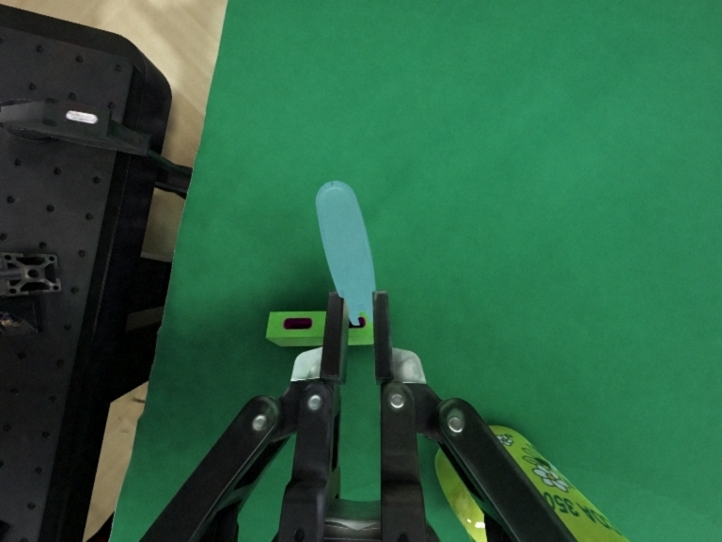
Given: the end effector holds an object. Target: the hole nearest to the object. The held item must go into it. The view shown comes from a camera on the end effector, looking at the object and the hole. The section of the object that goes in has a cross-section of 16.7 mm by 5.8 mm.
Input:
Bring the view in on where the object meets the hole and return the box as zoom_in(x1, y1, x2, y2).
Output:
zoom_in(310, 270, 410, 370)
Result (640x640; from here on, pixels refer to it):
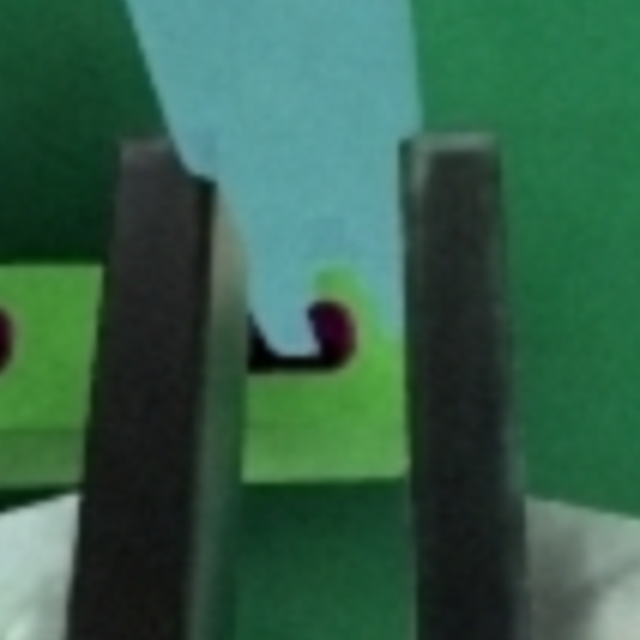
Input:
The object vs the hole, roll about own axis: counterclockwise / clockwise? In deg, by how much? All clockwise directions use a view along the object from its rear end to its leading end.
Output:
Counterclockwise, 11 degrees
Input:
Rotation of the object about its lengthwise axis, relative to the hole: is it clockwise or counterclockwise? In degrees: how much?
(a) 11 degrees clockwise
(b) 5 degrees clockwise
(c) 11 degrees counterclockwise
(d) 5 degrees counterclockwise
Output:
c
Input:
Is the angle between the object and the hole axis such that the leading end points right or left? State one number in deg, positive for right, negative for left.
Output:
5
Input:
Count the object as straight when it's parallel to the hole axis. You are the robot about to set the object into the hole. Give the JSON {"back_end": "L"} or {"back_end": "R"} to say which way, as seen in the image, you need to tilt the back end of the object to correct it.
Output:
{"back_end": "R"}
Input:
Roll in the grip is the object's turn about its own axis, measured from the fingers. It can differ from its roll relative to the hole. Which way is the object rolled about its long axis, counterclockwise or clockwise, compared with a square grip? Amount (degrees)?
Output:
Counterclockwise, 12 degrees
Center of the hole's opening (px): [263, 336]
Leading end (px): [343, 317]
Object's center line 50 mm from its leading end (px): [303, 141]
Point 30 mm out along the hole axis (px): [257, 252]
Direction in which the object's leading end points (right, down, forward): [0.07, 0.44, 0.89]
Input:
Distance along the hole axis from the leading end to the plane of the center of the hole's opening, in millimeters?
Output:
Unclear from nearly end-on: about 5 to 22 mm. A look from the side would help.
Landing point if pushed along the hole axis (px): [340, 343]
